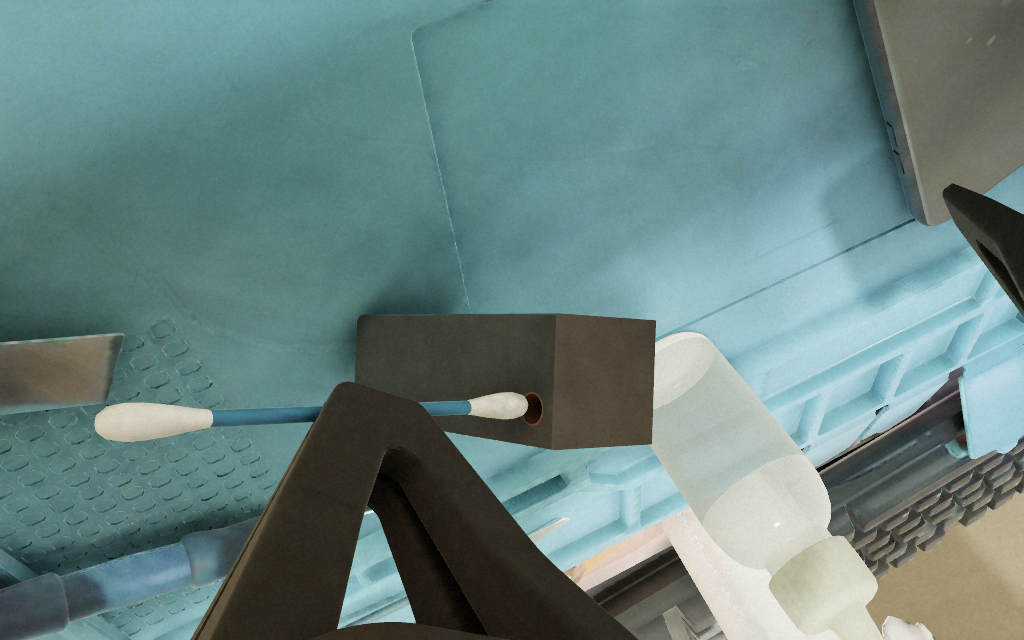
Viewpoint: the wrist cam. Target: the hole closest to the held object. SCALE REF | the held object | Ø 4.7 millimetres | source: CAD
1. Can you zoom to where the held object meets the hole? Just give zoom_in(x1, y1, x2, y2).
zoom_in(380, 290, 600, 510)
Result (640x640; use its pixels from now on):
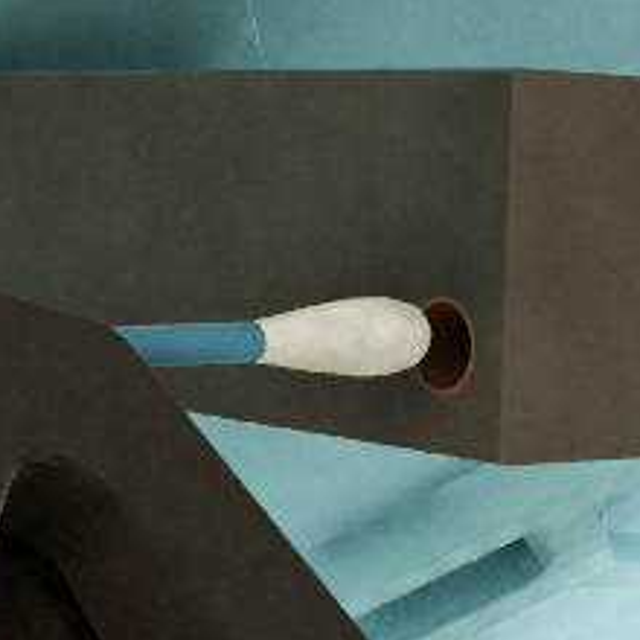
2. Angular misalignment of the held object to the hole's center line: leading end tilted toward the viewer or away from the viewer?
Away
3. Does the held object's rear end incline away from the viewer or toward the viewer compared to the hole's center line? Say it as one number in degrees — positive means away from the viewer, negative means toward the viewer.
-7
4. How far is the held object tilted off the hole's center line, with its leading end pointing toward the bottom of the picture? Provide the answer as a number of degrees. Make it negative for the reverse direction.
-1
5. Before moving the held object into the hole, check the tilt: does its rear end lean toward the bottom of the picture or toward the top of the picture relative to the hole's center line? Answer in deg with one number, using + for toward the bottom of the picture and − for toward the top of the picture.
1
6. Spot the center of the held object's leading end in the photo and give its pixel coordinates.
x=420, y=334
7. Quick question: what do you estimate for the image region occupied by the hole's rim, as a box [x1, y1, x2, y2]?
[413, 301, 470, 390]
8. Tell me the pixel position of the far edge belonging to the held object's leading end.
x=396, y=335
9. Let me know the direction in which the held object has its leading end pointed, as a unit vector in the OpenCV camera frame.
[0.68, 0.04, 0.73]
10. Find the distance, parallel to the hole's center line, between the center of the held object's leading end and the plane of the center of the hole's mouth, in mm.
1.7 mm
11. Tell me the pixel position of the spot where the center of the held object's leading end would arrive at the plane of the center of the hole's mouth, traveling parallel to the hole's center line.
x=441, y=334
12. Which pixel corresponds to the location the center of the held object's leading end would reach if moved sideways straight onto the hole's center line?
x=420, y=346
